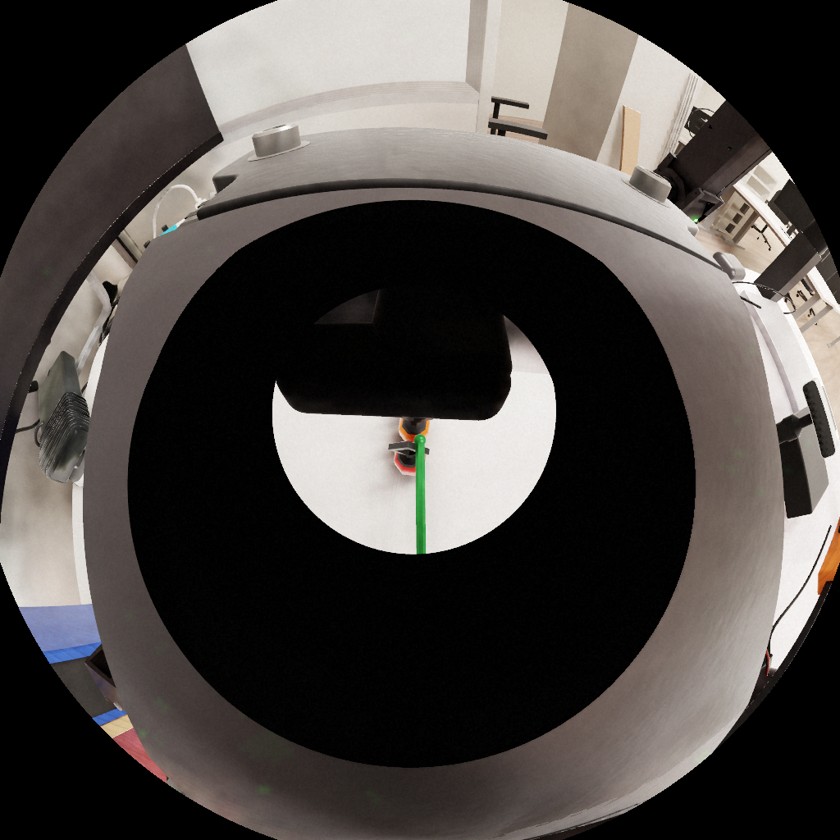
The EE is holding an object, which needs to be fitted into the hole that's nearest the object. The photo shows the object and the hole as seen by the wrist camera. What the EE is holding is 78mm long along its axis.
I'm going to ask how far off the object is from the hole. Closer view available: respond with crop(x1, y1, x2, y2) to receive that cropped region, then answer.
crop(360, 390, 480, 510)
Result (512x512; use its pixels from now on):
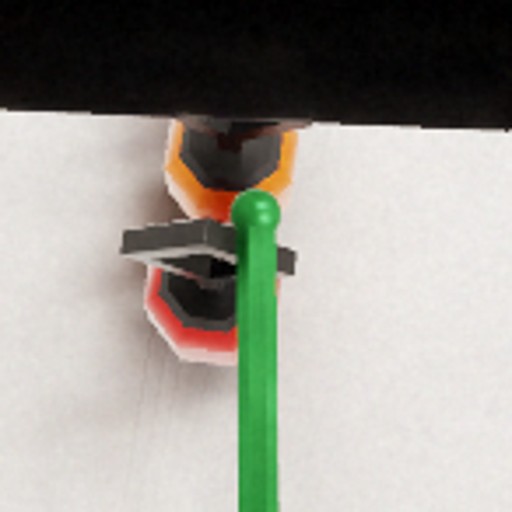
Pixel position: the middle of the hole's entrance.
(227, 117)
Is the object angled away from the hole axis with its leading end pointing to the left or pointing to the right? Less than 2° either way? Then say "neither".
left
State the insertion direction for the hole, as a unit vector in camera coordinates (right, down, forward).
[0.12, -0.94, 0.33]
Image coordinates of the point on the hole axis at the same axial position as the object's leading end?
(215, 202)
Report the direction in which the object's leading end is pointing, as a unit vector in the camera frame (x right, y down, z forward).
[-0.01, -0.95, 0.32]
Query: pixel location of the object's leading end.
(255, 189)
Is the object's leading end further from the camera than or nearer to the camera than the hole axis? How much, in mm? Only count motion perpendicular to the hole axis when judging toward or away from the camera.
nearer, 7 mm
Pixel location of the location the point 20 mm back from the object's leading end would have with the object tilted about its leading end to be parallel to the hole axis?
(230, 378)
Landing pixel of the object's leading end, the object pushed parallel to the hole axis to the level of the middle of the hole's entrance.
(267, 100)
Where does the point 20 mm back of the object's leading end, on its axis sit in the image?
(257, 379)
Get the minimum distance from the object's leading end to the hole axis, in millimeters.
8 mm
